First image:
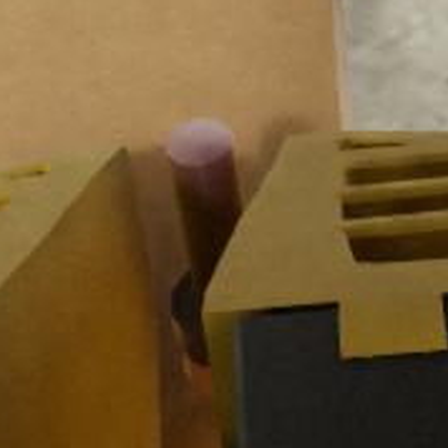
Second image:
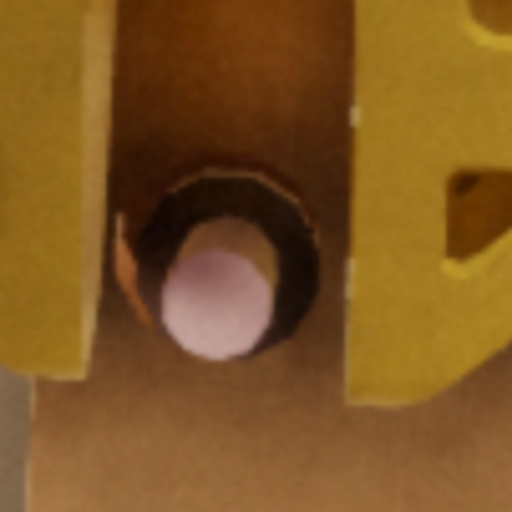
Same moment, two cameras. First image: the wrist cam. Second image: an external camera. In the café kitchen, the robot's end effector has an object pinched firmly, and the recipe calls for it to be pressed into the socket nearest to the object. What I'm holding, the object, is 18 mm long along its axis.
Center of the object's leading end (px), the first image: [233, 325]
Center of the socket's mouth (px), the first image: [246, 351]
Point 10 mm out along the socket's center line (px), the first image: [225, 252]
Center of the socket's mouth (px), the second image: [217, 250]
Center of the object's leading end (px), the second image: [228, 260]
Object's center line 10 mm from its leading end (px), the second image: [225, 284]
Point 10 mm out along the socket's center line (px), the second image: [215, 283]
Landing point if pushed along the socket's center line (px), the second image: [229, 252]
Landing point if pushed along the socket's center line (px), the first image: [239, 351]
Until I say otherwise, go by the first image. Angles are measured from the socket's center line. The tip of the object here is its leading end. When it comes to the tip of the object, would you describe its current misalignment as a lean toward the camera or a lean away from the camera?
Away
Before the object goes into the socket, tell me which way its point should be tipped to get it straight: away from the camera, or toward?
Toward
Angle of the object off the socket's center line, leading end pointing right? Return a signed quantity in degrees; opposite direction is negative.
0
